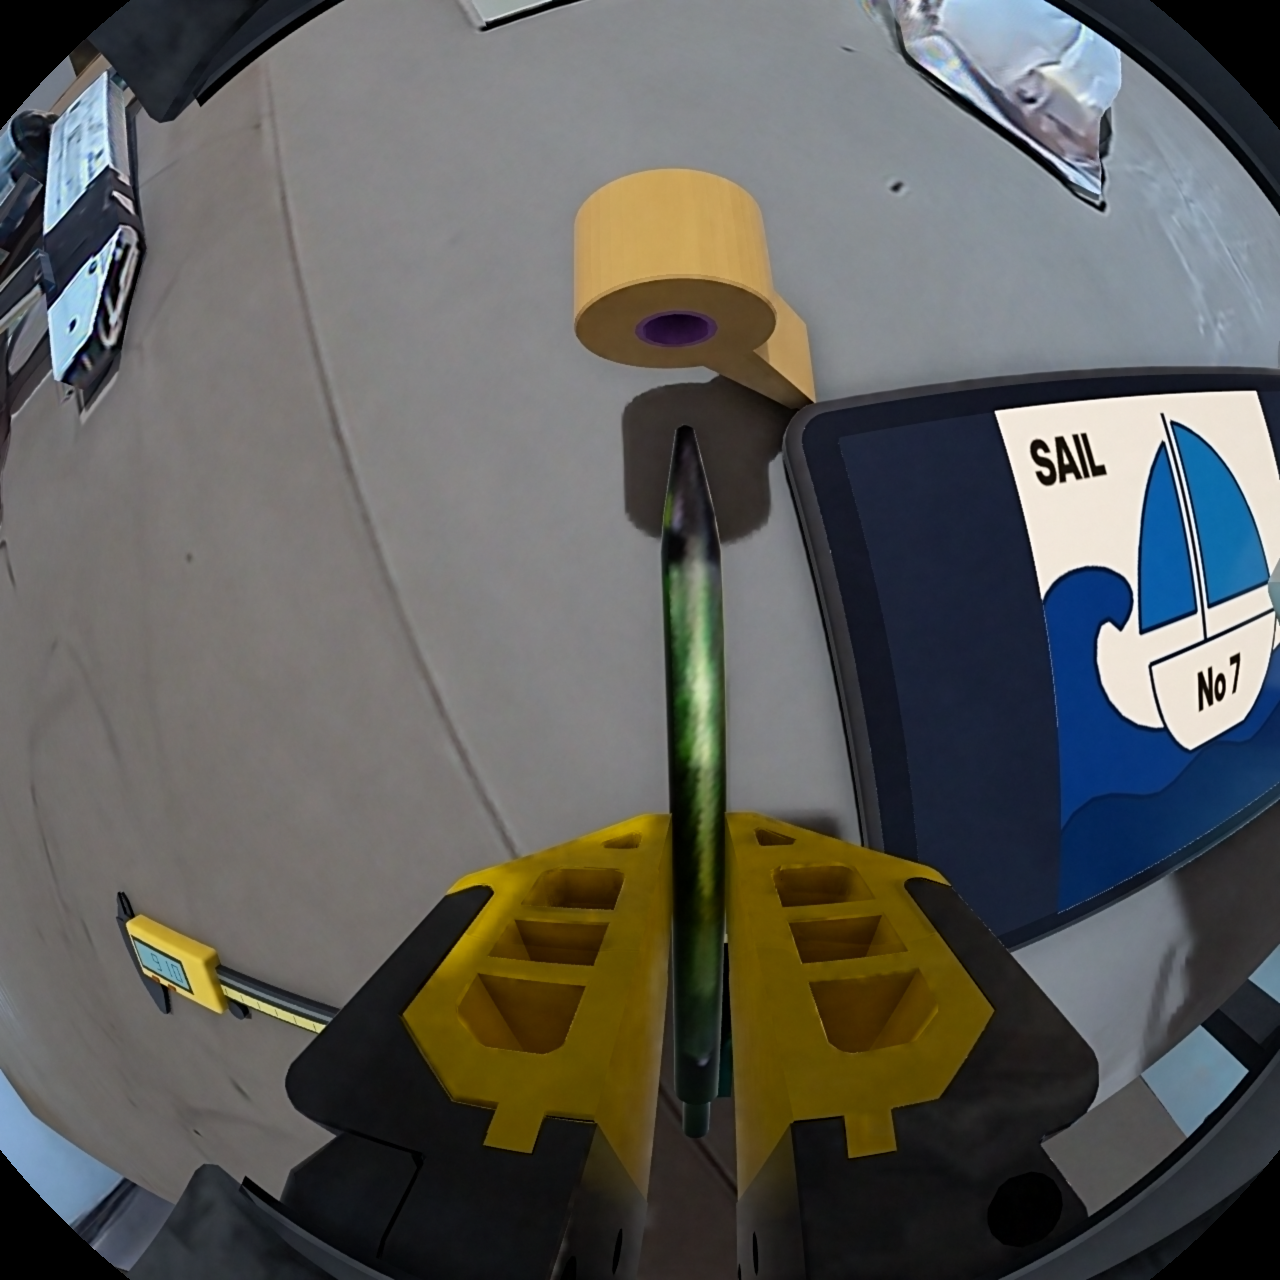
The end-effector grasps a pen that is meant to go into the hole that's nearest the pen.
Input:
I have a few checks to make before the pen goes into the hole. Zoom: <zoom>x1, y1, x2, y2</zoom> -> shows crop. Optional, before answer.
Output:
<zoom>560, 260, 930, 630</zoom>
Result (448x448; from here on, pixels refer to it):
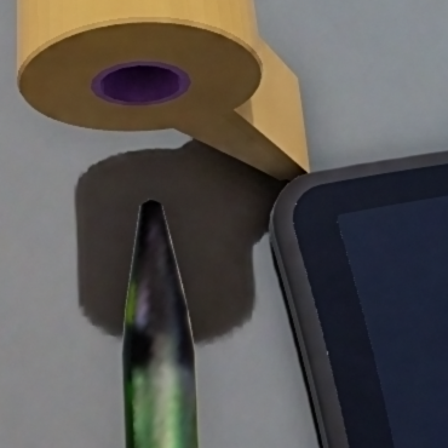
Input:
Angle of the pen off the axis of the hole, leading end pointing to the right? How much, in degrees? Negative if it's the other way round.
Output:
0
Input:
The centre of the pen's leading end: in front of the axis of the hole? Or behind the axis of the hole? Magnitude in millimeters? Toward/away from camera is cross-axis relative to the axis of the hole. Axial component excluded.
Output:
3 mm in front
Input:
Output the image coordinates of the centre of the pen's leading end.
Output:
(150, 198)
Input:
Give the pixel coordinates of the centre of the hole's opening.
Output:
(140, 84)
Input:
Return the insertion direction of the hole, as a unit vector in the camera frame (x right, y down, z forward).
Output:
[-0.04, -1.00, -0.06]
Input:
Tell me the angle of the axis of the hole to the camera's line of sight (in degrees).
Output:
62
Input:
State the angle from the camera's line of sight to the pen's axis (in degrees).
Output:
72
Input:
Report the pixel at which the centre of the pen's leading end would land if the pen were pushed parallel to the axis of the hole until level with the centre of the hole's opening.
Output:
(142, 74)
